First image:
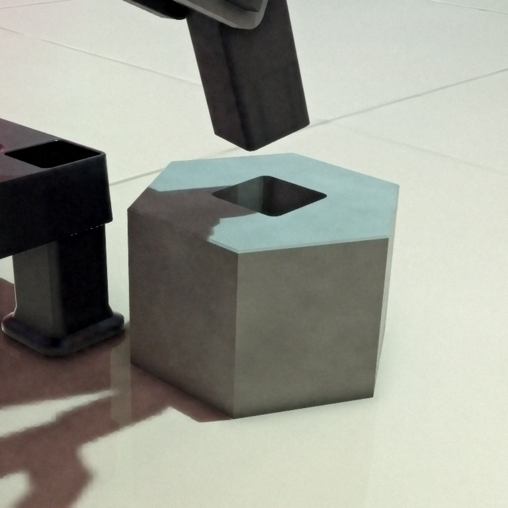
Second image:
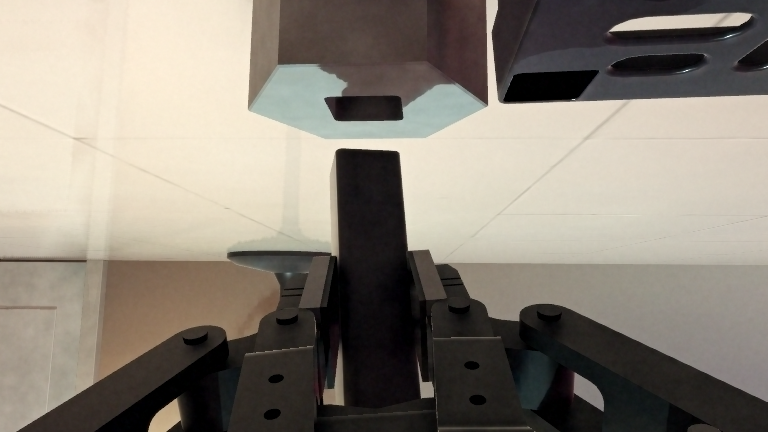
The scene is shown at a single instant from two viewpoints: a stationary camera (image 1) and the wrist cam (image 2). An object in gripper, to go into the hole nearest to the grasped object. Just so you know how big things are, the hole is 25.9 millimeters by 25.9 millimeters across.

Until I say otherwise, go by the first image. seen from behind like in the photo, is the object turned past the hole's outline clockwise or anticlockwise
clockwise

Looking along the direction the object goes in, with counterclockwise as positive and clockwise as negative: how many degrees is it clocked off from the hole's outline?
-16°

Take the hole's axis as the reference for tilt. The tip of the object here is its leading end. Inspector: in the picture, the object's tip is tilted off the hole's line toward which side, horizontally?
Right

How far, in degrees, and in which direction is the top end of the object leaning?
13° to the left

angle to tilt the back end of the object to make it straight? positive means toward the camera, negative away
-8°

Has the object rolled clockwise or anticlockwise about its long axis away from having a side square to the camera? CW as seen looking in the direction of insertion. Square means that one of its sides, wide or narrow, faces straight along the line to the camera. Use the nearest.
anticlockwise

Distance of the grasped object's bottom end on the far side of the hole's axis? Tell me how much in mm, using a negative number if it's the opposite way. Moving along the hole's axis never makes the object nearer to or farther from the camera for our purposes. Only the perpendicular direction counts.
-3.5

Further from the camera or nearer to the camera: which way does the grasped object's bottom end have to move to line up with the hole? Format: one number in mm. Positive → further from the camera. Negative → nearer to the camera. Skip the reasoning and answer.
+3.5

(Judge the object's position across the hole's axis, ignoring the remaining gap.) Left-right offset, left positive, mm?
3.0 mm

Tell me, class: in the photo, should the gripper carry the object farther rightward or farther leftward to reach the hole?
It should carry it farther rightward.

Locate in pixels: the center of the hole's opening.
(269, 194)

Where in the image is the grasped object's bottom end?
(261, 129)

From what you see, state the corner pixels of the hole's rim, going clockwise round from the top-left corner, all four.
(207, 194), (265, 174), (330, 195), (274, 218)

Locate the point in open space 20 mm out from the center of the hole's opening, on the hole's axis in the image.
(272, 129)

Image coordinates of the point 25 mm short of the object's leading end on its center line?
(243, 45)

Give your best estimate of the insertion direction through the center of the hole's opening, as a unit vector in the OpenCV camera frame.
[-0.03, 0.91, 0.41]

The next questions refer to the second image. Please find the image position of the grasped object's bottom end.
(363, 164)

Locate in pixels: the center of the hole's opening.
(365, 109)

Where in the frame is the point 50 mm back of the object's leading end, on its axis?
(371, 310)

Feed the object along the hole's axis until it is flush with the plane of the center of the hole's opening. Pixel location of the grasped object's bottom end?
(364, 104)

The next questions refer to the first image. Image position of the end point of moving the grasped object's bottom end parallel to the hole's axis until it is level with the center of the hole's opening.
(259, 198)

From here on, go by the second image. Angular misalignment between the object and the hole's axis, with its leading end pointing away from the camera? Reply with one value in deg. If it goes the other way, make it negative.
+15

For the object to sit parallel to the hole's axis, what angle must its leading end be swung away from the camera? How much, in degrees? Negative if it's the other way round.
-15
